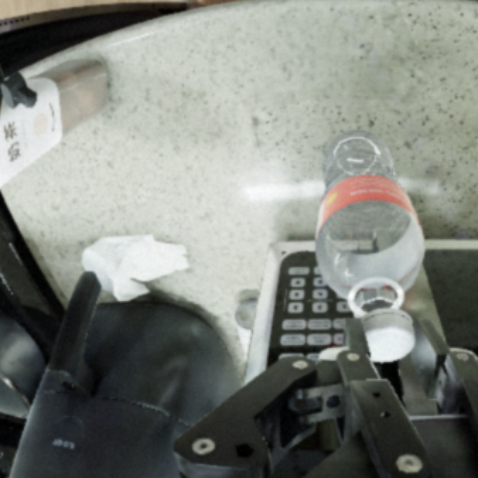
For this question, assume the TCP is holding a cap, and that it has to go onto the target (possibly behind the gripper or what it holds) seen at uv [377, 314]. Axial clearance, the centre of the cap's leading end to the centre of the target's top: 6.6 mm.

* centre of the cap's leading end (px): (384, 327)
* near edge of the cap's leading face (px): (381, 307)
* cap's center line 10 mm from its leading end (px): (386, 343)
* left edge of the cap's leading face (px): (355, 331)
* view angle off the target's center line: 47°
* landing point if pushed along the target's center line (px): (382, 317)
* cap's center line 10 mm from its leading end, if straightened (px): (386, 343)
